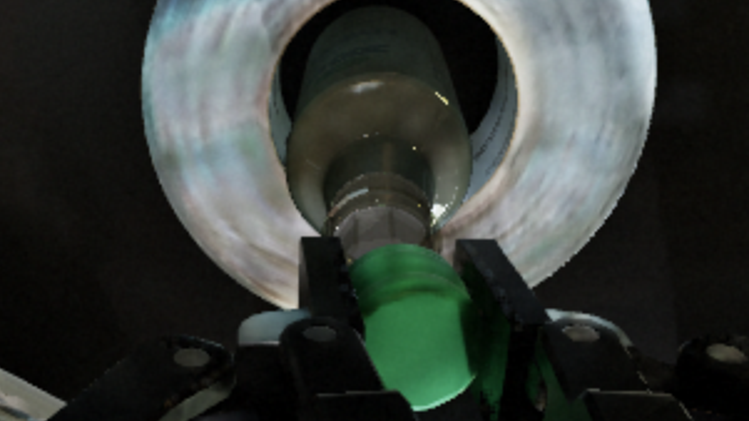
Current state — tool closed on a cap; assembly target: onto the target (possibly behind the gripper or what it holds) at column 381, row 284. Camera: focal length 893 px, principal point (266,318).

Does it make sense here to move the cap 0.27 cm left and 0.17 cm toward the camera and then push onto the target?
Not yet. Swing the cap's tail end 8° left, pivoting on its leading end. Then make that move, and guide it straight on.
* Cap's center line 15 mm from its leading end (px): (411,343)
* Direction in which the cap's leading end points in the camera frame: [-0.04, -0.46, 0.89]
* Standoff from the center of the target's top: 0.52 cm
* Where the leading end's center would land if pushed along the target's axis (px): (395,291)
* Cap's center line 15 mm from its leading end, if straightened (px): (398,345)
